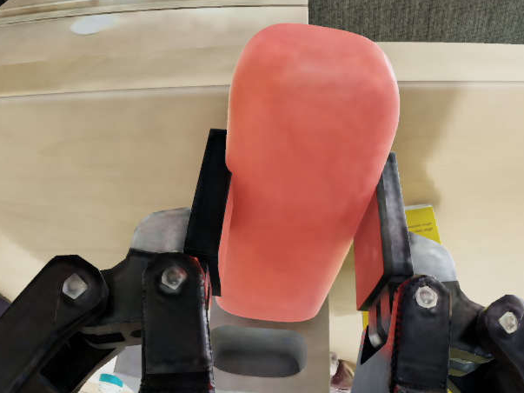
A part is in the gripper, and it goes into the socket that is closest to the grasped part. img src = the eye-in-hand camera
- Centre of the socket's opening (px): (255, 351)
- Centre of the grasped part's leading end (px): (268, 296)
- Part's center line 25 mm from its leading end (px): (275, 268)
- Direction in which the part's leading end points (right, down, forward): [-0.12, 0.73, 0.67]
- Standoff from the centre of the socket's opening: 18.8 mm
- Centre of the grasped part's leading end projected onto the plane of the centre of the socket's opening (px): (267, 314)
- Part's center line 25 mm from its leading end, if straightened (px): (269, 265)
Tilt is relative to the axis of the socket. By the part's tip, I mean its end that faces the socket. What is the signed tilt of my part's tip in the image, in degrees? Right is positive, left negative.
-4.3°
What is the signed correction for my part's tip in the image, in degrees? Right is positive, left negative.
4.3°
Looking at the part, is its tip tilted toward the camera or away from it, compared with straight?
away
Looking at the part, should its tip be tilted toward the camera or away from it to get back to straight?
toward
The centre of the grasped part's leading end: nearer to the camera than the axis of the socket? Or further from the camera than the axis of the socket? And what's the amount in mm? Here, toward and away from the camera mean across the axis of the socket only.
17.9 mm further
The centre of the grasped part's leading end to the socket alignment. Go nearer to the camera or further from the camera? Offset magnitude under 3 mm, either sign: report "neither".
Nearer
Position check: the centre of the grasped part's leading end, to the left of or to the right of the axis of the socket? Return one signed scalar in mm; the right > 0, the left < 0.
4.3
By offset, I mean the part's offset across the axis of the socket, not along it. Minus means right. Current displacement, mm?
-4.3 mm
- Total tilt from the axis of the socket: 5.3 degrees
